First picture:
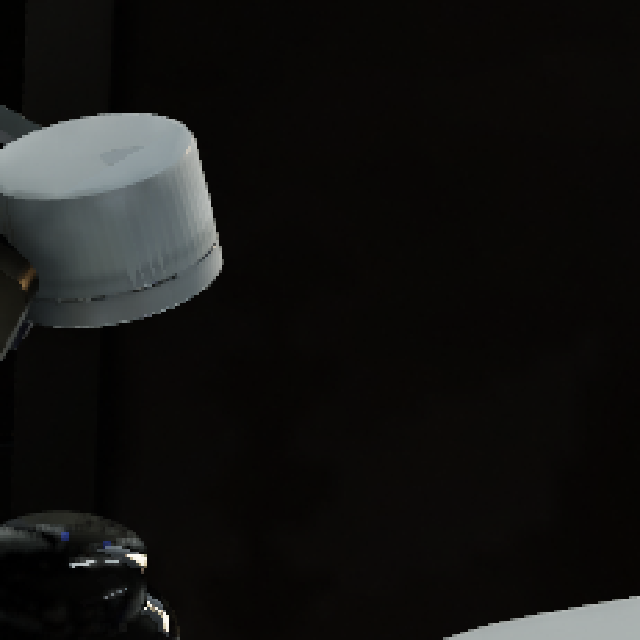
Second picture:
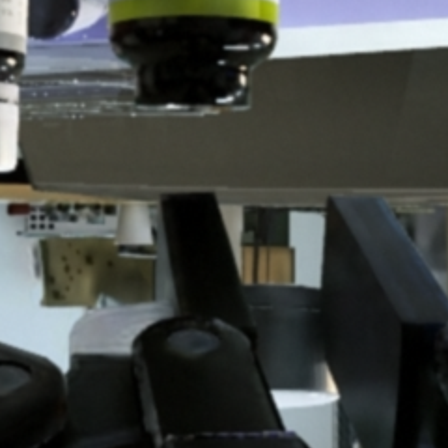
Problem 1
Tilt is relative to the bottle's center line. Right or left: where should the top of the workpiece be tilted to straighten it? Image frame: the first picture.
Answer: right

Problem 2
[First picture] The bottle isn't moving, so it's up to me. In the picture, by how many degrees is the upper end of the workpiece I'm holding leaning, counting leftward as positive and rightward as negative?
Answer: 13.5°

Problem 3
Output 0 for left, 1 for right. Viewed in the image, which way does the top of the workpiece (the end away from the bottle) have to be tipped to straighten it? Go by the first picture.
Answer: 1

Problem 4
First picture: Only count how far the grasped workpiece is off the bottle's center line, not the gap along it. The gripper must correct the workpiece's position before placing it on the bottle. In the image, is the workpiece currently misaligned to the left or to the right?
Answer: To the right

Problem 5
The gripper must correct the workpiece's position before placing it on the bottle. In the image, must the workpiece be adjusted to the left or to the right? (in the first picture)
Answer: To the left

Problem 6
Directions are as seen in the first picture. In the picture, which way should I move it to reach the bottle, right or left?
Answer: left

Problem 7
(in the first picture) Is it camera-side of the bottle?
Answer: No.

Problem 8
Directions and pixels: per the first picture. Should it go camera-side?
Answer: Yes.

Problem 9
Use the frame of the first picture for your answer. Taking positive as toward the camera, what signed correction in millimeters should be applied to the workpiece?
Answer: +8.4 mm

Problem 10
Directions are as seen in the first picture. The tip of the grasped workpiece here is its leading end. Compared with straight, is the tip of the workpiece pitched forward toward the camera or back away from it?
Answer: The tip is pitched forward toward the camera.

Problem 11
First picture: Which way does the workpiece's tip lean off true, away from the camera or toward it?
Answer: Toward
